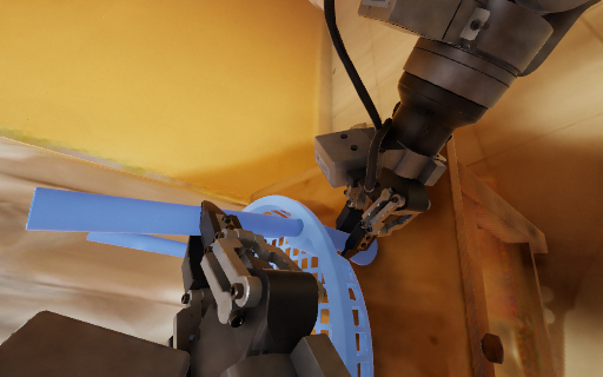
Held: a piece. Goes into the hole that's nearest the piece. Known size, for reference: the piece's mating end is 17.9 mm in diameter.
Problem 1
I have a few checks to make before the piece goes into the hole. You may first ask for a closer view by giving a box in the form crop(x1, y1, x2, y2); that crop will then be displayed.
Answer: crop(230, 170, 350, 290)
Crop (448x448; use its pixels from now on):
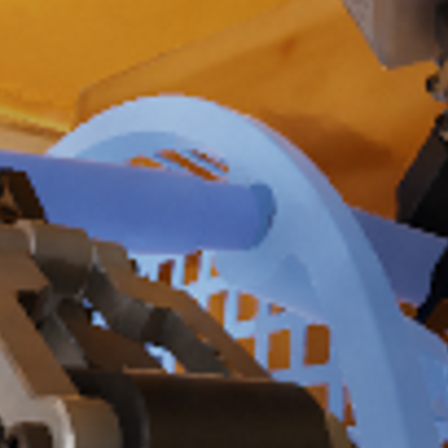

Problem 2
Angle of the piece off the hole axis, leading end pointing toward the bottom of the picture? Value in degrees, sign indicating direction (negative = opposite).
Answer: -9

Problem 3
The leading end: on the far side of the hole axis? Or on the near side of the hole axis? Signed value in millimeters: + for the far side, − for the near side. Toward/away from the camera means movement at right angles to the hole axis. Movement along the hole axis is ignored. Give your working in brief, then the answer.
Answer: Leading end at (237, 217), hole at (253, 216)
Gap along the axis ≈ 3.3 mm
Pushed straight in, it lands at (246, 220)
Its miss has a component of 4.6 px to the far side
Scale that way ≈ 2.09 px/mm
Offset = 4.6 / 2.09 = 2.2 mm
Answer: 2.2

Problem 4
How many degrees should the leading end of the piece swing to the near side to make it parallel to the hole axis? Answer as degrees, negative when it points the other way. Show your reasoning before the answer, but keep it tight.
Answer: If it were straight, the piece would be seen about 56° from end-on
It's seen about 44° from end-on
Its back end leans 56 - 44 = 12° to the near side, so its leading end points to the far side
Answer: 12

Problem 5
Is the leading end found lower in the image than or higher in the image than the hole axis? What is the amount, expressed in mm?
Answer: Lower, 1.5 mm
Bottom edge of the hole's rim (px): (242, 250)
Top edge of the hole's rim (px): (263, 182)
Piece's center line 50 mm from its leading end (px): (87, 206)
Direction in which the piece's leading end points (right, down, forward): [0.67, 0.16, 0.72]
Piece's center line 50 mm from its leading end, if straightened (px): (72, 166)
